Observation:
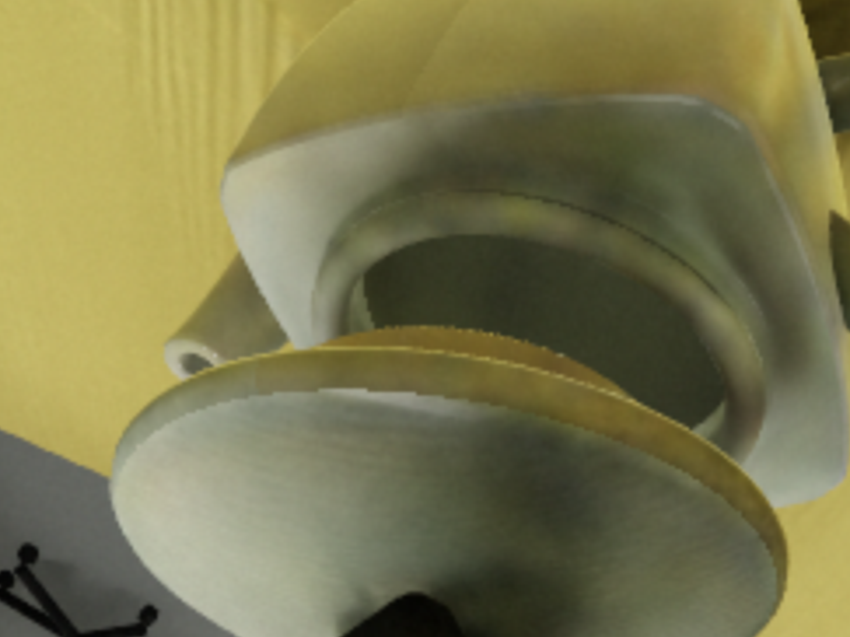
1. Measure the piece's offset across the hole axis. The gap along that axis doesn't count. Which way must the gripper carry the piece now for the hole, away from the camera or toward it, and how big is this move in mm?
Away from the camera, 7.0 mm.
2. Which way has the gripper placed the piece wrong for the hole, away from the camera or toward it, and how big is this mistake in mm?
Toward the camera, 7.0 mm.
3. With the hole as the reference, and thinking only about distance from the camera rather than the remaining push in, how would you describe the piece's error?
Closer to the camera than the target
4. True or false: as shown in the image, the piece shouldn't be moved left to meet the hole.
True
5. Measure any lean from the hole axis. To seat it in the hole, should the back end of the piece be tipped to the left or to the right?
left
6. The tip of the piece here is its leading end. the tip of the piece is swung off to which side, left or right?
left
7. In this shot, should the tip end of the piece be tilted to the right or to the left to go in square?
It should be tilted to the right.
